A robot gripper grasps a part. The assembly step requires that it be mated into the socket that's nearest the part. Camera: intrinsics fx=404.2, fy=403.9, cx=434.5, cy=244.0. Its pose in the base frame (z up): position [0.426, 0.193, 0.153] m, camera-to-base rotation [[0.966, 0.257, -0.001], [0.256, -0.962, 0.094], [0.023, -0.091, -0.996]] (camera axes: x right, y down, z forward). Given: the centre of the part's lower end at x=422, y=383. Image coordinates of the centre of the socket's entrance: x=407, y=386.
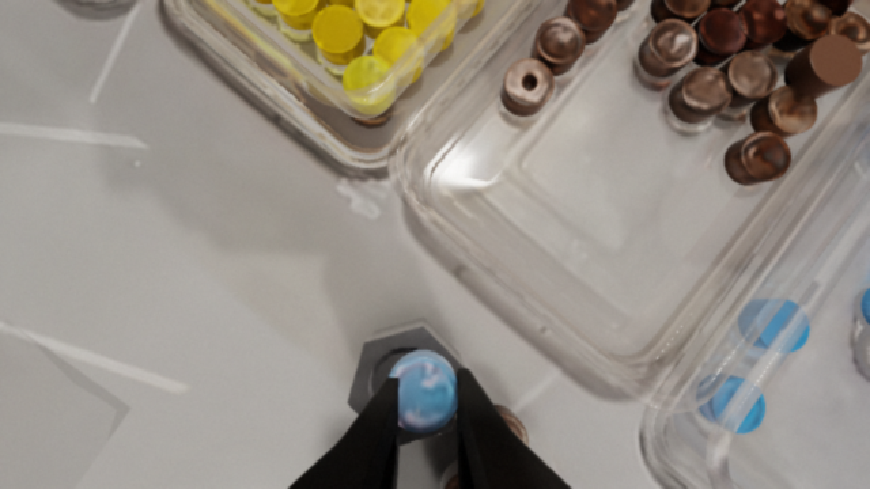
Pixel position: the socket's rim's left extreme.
x=368, y=386

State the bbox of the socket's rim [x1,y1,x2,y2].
[368, 347, 446, 426]

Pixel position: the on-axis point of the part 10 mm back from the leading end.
x=421, y=392

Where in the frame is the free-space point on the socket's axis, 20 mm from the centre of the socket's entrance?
x=403, y=407

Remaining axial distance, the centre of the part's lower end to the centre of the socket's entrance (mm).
Unclear from nearly end-on: probably 0 to 13 mm. A look from the side would help.

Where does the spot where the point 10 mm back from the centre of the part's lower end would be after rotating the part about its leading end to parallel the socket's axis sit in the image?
x=422, y=393

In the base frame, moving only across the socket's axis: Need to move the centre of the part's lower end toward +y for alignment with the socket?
no

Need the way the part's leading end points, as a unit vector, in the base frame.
[0.02, 0.00, -1.00]

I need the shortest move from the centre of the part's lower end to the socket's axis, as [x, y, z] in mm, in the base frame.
[-3.9, -3.2, 0.0]

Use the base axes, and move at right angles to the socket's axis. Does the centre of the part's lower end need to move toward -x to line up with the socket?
yes

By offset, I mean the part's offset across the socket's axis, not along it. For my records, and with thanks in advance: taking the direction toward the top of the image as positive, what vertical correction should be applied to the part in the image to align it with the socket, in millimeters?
-2 mm

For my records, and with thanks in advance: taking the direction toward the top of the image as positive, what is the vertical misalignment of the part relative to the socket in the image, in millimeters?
+2 mm

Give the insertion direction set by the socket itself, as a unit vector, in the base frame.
[0.00, 0.00, -1.00]
